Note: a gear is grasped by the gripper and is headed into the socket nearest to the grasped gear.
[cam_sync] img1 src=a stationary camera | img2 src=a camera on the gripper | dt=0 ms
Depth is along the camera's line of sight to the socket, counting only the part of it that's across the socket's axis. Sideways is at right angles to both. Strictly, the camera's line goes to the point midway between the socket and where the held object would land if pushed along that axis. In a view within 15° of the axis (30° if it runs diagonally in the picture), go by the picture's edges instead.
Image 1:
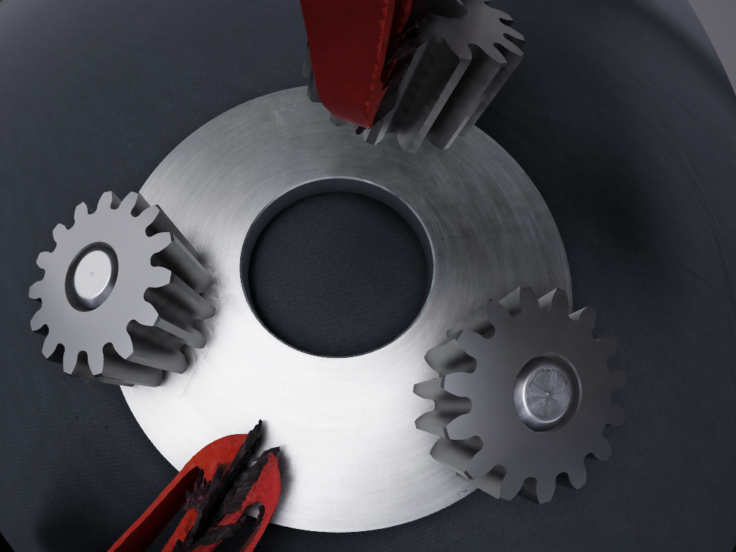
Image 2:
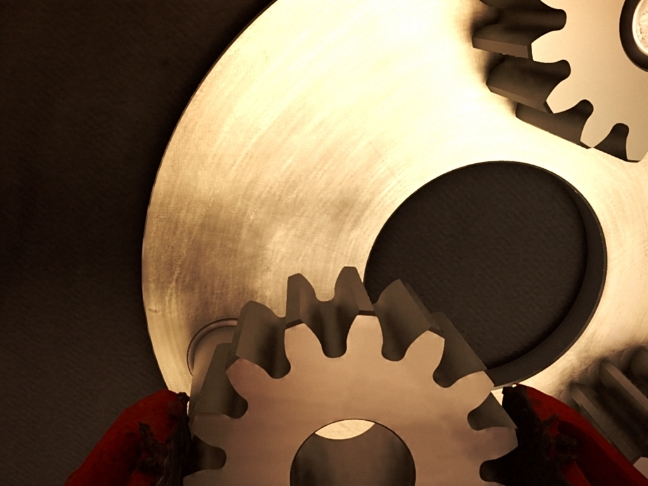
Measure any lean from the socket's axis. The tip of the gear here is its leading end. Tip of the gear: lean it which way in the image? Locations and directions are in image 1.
Right
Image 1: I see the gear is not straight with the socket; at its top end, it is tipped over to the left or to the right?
It is tipped to the right.
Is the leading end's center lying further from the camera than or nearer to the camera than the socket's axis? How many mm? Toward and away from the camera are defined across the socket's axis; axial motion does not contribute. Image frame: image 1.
further, 33.5 mm
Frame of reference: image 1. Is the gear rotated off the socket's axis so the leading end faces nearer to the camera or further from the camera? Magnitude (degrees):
further, 0.2 degrees
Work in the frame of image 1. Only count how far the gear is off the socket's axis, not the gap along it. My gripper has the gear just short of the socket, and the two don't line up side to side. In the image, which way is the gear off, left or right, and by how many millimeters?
Right, 9.3 mm
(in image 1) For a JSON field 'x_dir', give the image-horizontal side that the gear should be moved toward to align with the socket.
left
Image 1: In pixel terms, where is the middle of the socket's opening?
(337, 257)
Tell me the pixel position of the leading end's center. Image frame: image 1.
(391, 85)
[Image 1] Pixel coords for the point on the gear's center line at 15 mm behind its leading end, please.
(412, 37)
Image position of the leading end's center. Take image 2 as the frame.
(339, 394)
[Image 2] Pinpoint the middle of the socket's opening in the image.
(486, 284)
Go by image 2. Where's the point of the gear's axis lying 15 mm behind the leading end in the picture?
(346, 438)
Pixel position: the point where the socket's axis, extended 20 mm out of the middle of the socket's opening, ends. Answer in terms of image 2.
(525, 329)
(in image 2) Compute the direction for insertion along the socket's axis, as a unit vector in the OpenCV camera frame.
[-0.12, -0.34, 0.93]
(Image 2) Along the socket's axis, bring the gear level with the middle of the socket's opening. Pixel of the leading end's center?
(319, 315)
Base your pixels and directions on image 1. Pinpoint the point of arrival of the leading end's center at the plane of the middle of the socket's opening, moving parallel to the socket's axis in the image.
(380, 158)
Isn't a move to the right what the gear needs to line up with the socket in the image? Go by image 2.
Yes
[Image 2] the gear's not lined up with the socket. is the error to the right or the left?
to the left
